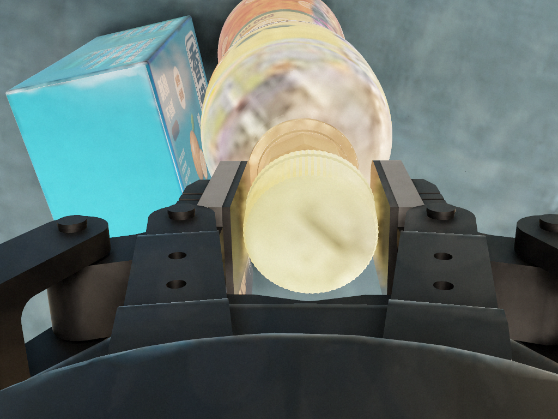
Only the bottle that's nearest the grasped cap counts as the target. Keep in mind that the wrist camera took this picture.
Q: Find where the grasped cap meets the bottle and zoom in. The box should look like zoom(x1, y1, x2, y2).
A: zoom(140, 110, 400, 370)
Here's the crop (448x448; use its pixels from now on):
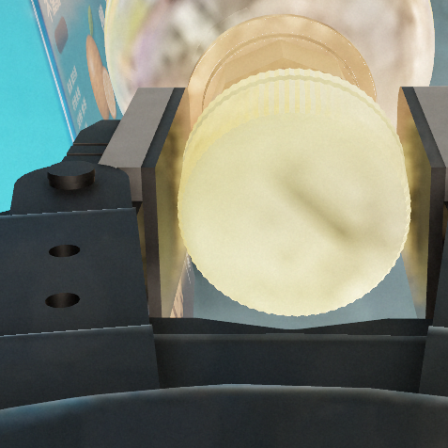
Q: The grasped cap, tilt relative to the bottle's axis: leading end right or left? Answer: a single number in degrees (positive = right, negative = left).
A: +4
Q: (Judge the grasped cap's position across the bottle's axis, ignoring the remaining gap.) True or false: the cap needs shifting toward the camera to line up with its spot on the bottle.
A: False
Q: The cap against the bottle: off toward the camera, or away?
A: toward the camera
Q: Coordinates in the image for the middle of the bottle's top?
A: (284, 135)
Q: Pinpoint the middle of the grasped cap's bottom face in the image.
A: (293, 173)
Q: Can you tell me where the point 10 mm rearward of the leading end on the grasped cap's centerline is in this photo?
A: (292, 204)
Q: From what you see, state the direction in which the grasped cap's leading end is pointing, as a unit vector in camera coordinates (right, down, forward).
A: [0.05, -0.40, 0.91]
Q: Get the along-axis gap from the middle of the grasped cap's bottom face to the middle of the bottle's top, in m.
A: 0.0219
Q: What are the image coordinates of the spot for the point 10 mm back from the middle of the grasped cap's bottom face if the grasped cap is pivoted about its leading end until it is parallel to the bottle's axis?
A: (297, 203)
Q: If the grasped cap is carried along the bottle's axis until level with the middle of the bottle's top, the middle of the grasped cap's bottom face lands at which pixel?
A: (286, 118)
